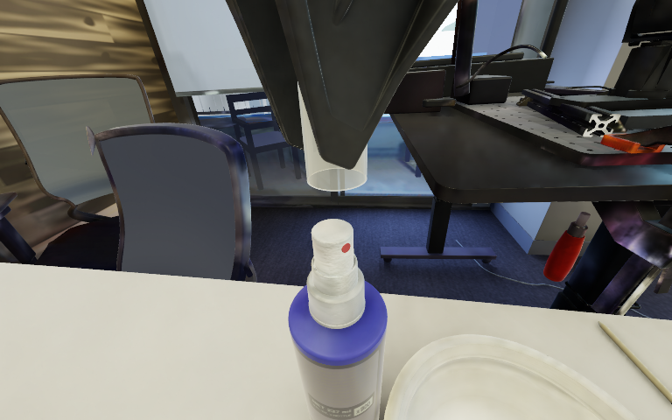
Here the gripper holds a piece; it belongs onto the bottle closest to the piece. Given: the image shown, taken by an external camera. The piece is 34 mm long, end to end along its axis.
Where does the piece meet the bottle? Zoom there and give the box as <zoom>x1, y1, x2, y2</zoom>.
<zoom>270, 160, 380, 270</zoom>
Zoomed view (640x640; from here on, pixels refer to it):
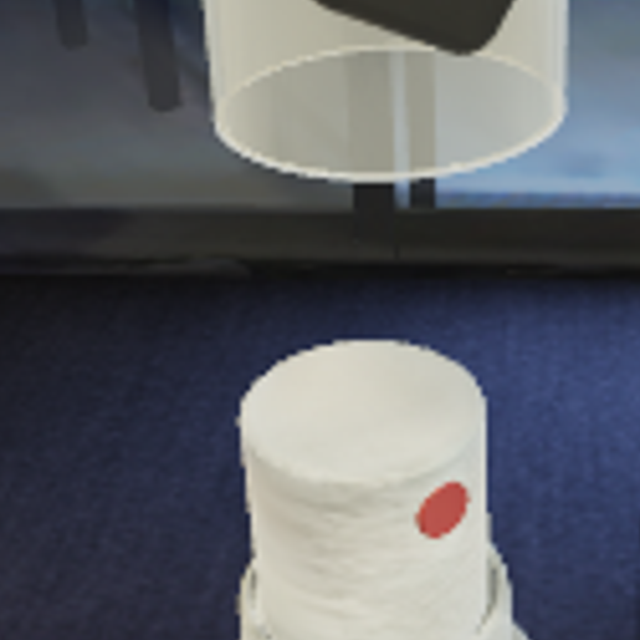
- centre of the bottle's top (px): [361, 401]
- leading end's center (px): [389, 107]
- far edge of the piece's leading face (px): [383, 47]
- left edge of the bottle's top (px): [237, 409]
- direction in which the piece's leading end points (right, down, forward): [0.04, 0.87, 0.50]
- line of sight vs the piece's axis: 68 degrees
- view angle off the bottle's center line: 56 degrees
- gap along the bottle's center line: 21.6 mm
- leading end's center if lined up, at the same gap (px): [340, 118]
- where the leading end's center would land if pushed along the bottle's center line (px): [405, 387]
